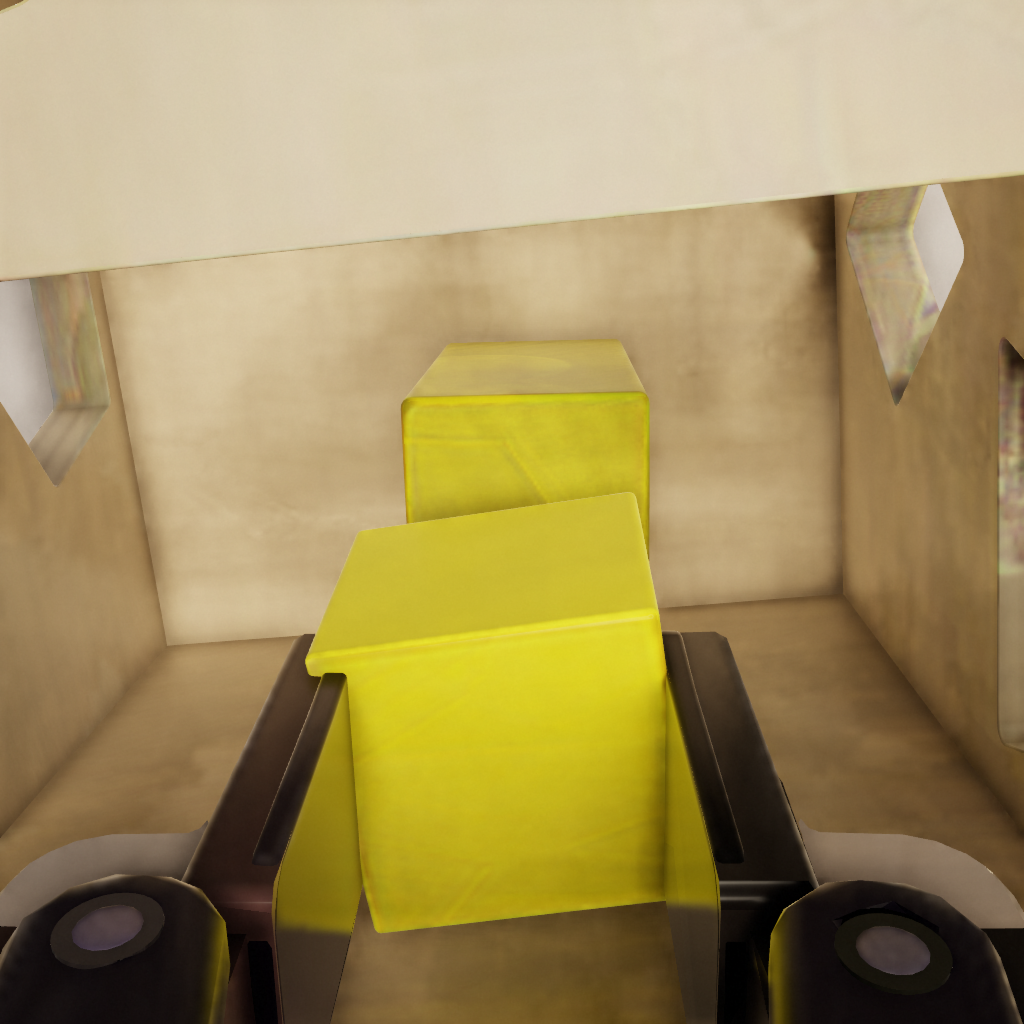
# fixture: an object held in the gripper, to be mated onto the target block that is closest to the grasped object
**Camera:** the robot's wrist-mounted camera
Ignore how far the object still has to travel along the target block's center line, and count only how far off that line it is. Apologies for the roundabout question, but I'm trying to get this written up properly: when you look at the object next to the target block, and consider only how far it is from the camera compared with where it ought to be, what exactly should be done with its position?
Move it closer to the camera
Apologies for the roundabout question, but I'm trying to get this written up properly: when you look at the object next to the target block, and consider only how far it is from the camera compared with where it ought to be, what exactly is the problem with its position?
It's too far from the camera
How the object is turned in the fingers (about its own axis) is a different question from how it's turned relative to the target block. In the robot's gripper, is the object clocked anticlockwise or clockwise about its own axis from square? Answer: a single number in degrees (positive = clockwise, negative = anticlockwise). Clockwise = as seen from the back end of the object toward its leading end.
-9
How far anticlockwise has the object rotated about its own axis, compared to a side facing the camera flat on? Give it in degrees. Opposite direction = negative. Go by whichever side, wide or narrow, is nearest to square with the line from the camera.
12
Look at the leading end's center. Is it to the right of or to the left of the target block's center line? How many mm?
0 mm
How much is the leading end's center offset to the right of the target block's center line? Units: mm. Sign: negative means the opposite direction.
0
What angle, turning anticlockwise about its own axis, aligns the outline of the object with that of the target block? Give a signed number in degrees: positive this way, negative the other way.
-8
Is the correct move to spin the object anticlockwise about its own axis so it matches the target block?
No
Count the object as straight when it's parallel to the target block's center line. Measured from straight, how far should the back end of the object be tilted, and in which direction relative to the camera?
6°, toward the camera
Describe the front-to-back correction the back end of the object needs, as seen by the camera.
Leaning toward the camera
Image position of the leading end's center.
x=516, y=632
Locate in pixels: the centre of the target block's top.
x=527, y=516
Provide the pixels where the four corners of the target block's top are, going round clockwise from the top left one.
x=397, y=398, x=651, y=392, x=650, y=629, x=410, y=633
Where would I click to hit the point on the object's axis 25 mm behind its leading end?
x=508, y=765
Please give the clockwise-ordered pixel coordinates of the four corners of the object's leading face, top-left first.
x=355, y=529, x=634, y=489, x=667, y=730, x=409, y=762
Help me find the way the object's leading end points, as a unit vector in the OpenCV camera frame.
[0.03, -0.37, 0.93]
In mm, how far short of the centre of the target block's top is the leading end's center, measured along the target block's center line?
15 mm
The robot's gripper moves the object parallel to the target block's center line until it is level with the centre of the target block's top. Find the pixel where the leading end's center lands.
x=520, y=588
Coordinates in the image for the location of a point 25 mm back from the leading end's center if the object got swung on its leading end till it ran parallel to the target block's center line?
x=507, y=736
